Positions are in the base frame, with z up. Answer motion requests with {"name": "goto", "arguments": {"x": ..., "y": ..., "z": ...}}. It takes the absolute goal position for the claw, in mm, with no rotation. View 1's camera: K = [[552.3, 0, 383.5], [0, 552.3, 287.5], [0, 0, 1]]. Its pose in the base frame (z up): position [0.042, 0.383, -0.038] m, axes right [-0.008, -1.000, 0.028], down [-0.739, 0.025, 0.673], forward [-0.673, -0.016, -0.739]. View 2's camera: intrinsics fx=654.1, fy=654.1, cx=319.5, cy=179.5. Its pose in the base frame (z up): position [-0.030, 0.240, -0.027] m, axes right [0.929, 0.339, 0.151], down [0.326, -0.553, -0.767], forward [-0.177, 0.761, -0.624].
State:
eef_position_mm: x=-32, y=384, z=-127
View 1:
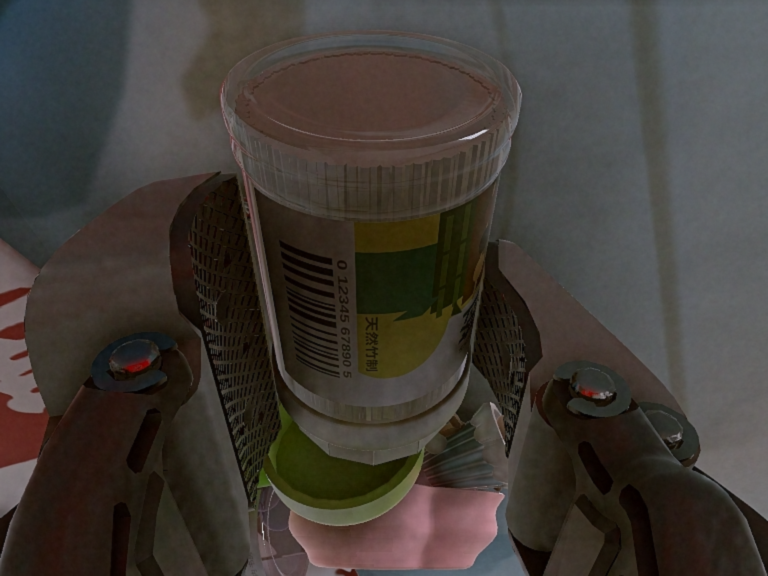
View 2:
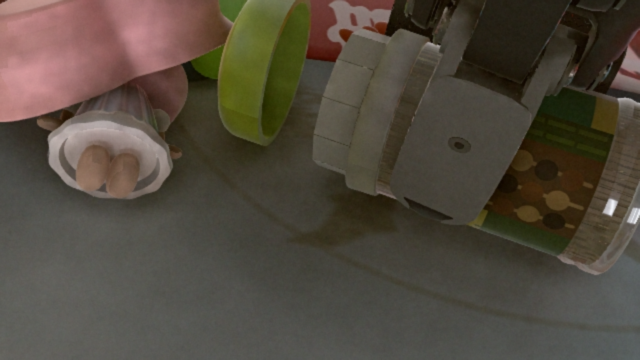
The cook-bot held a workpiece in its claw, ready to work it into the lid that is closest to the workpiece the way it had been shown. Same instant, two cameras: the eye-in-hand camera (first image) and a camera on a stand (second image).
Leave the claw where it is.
{"name": "goto", "arguments": {"x": -32, "y": 384, "z": -127}}
